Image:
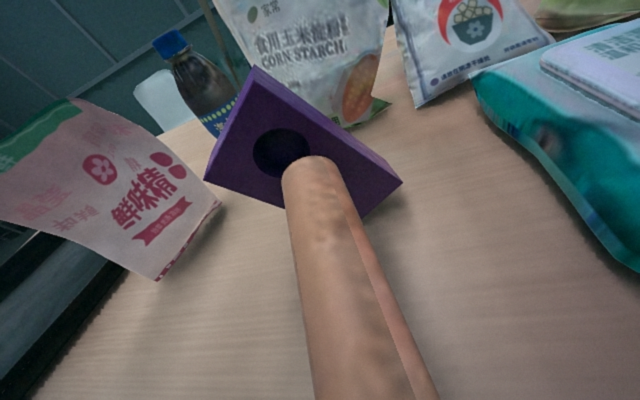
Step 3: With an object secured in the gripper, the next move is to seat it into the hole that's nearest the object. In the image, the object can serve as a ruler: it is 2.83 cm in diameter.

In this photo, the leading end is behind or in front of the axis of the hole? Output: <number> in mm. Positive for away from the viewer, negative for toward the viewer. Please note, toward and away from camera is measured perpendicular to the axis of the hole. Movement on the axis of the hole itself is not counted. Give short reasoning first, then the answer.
Leading end at [310, 178], hole at [282, 155]
Gap along the axis ≈ 17.8 mm
Pushed straight in, it lands at [304, 158]
Its miss has a component of 8.0 px away from the viewer
Scale that way ≈ 1.61 px/mm
Offset = 8.0 / 1.61 = 5.0 mm
=> 5.0

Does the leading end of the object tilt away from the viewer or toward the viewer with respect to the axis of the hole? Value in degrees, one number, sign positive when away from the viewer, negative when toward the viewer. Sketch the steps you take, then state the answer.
If it were straight, the object would be seen about 39° from end-on
It's seen about 44° from end-on
Its rear end leans 44 - 39 = 5° away from the viewer, so its leading end points toward the viewer
=> -5

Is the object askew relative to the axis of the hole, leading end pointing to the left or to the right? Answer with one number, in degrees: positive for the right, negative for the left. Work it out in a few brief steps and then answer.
Leading end at [310, 178]
50 mm back along its center line: [339, 278]
If it were straight, that would be at [338, 274]
The difference has a component of 1.4 px to the right
At about 3.06 px/mm, that's 1.4 / 3.06 = 0.5 mm
Its rear end leans asin(0.5 / 50) = 1° that way, so its leading end points to the left
=> -1

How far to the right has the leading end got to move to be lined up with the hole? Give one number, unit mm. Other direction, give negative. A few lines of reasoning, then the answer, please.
Leading end at [310, 178], hole at [282, 155]
Gap along the axis ≈ 17.8 mm
Pushed straight in, it lands at [304, 158]
Its miss has a component of 20.9 px to the right
Scale that way ≈ 1.87 px/mm
Offset = 20.9 / 1.87 = 11.2 mm
=> -11.2

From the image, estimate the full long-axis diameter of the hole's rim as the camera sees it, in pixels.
58

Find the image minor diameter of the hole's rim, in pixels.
50

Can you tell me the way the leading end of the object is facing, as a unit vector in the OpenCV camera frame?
[-0.23, -0.73, 0.64]
